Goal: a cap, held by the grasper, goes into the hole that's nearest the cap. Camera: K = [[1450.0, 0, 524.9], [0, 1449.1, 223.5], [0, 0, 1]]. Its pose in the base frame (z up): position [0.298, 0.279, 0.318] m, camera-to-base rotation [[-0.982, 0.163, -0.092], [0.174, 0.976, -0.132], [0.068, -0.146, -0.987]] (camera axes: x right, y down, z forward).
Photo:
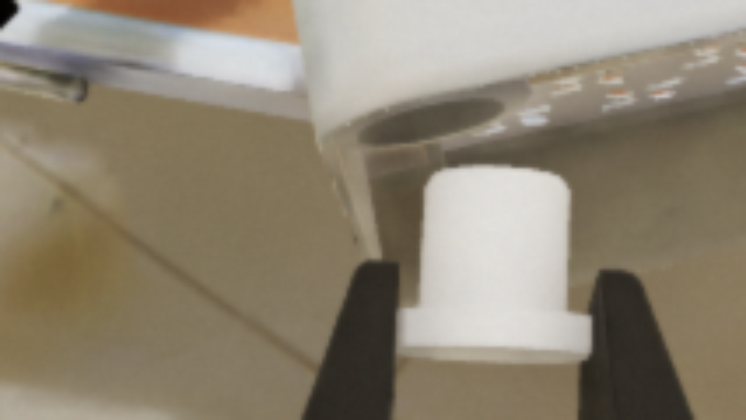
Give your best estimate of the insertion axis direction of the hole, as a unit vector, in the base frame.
[0.05, -1.00, 0.00]
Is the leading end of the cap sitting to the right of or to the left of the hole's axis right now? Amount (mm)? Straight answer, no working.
Right, 4.7 mm
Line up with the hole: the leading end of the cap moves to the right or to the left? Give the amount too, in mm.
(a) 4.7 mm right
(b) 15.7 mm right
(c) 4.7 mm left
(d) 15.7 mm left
c
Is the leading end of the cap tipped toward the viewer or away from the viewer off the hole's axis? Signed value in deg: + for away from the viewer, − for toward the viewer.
1.3
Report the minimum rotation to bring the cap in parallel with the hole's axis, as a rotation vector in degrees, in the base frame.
[0, 0, 15]
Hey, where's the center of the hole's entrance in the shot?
(431, 121)
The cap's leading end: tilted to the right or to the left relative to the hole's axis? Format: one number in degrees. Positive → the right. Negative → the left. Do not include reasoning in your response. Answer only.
14.9
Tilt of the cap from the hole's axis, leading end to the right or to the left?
Right
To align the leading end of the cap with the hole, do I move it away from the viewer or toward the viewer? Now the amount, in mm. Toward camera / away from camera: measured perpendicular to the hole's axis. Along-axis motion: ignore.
0.0 mm
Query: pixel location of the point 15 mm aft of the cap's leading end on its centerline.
(491, 345)
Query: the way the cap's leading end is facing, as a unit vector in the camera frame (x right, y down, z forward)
[0.04, -0.99, 0.15]
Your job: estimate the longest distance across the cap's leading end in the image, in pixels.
144 px
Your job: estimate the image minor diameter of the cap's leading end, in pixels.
26 px
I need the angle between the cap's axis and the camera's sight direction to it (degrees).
79.5°
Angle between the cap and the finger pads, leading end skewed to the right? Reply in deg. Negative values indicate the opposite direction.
0.0
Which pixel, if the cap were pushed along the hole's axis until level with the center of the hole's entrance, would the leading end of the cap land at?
(482, 110)
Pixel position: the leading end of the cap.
(497, 179)
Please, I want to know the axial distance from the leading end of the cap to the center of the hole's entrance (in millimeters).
6.5 mm
